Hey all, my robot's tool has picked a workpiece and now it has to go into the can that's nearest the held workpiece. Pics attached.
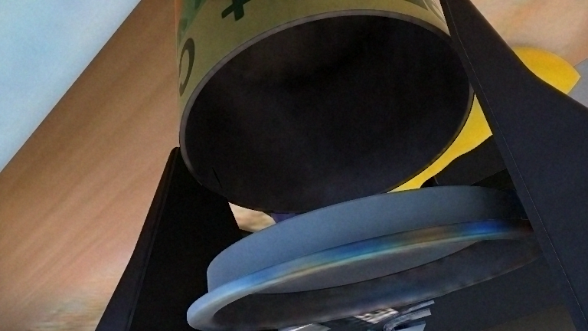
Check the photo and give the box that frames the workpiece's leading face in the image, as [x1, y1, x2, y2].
[206, 184, 514, 288]

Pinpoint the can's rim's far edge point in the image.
(348, 204)

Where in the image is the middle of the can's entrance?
(329, 135)

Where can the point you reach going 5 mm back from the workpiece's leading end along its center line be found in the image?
(364, 273)

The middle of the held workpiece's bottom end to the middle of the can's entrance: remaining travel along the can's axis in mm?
26.1 mm

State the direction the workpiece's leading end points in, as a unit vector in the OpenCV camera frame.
[-0.19, -0.89, 0.41]

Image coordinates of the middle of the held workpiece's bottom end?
(358, 248)

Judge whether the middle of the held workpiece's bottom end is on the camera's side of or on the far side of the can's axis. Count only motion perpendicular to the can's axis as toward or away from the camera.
far side

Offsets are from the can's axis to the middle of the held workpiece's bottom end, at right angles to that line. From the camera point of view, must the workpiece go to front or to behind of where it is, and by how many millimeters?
To front, 3.5 mm

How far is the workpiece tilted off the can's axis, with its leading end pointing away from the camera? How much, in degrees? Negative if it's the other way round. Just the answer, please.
-12

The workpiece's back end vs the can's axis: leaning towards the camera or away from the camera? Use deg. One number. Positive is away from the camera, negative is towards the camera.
12

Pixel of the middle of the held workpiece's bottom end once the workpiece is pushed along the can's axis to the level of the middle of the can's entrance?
(330, 145)
